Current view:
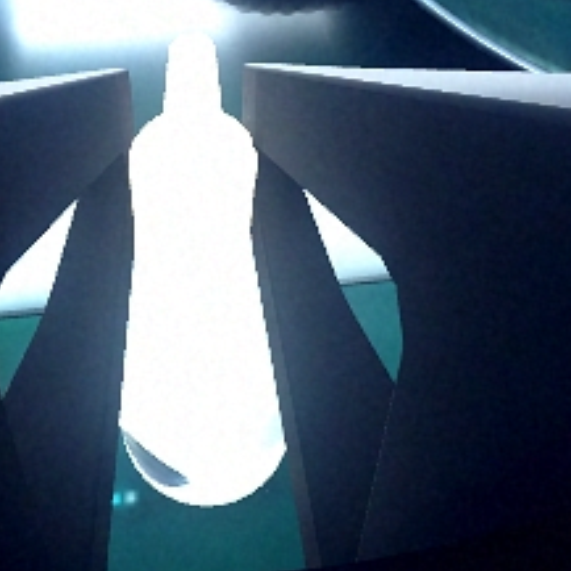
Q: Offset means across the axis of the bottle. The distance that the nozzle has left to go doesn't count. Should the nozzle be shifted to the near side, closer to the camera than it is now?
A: No
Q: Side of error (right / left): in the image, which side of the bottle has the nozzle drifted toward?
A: Left
